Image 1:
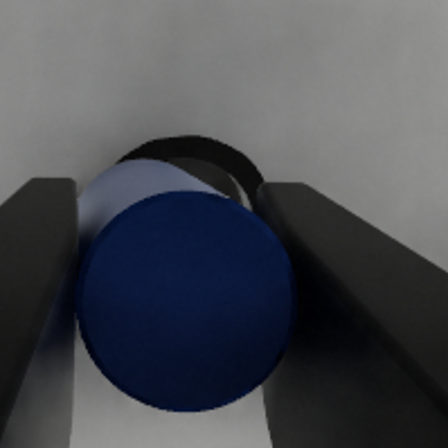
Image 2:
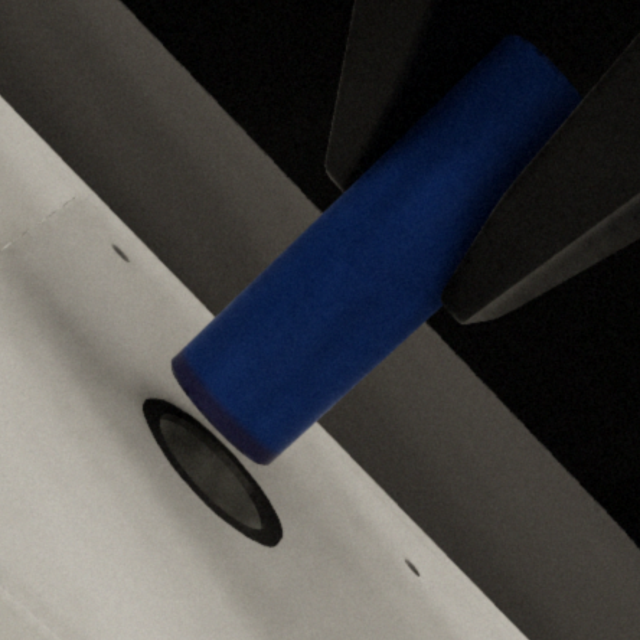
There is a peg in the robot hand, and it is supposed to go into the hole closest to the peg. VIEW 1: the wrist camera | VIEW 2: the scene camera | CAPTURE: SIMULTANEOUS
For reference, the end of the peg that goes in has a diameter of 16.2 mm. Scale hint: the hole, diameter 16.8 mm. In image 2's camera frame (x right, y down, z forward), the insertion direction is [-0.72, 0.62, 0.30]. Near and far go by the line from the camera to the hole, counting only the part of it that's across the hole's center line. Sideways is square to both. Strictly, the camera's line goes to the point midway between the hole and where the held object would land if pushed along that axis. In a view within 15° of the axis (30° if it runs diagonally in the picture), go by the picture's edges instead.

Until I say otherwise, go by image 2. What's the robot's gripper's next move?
Swing the peg's back end 5 degrees nearer to the camera, pivoting on its leading end. Move the peg 4.4 mm toward the bottom of the picture and 2.3 mm nearer to the camera. Then push it straight in.

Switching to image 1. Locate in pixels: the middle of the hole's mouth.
(181, 231)

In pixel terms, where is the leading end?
(143, 230)

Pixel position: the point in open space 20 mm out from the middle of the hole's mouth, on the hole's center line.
(206, 267)

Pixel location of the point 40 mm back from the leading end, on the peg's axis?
(175, 279)

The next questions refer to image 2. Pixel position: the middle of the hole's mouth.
(214, 471)

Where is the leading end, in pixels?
(218, 414)

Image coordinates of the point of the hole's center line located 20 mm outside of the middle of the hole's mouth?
(344, 351)

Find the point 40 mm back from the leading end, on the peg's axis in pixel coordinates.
(487, 161)

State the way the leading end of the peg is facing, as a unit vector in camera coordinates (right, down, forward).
[-0.73, 0.65, 0.22]

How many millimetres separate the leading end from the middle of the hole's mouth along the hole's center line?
4.2 mm

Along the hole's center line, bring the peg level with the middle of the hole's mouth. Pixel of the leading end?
(192, 439)

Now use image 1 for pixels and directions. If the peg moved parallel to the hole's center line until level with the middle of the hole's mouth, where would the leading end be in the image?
(139, 224)
